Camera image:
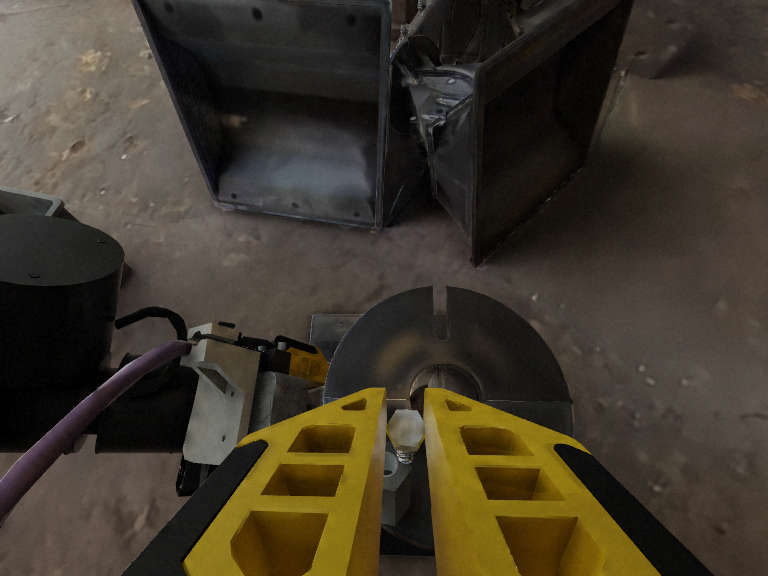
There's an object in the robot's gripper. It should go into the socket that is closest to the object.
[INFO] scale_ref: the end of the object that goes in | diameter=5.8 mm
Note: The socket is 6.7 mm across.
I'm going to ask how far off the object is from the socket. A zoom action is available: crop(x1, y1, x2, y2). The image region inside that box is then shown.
crop(360, 380, 470, 490)
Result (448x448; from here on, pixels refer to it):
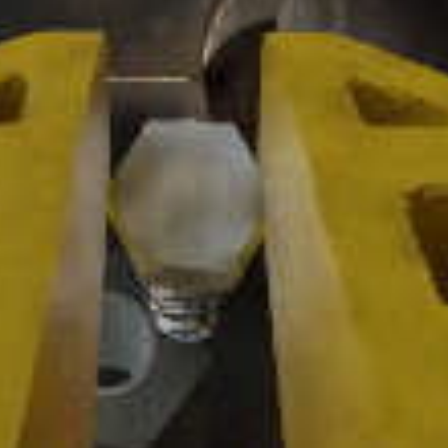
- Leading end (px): [186, 303]
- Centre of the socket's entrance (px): [105, 342]
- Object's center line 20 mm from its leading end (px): [189, 213]
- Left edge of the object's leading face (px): [149, 302]
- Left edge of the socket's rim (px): [62, 341]
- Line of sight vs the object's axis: 16°
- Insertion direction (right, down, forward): [0.02, 0.74, 0.68]
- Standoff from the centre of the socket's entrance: 0.001 m
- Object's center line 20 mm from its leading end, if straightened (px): [192, 185]
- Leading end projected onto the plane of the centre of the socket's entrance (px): [186, 309]
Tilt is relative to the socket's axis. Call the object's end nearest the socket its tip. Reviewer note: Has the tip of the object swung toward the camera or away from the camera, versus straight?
The tip has swung 5° away from the camera.
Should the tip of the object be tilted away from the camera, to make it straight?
No
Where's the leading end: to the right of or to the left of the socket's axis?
Right
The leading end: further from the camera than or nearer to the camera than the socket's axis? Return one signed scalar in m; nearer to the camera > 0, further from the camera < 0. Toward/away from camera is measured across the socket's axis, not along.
-0.003
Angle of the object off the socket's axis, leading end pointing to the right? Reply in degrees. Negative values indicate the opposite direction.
1
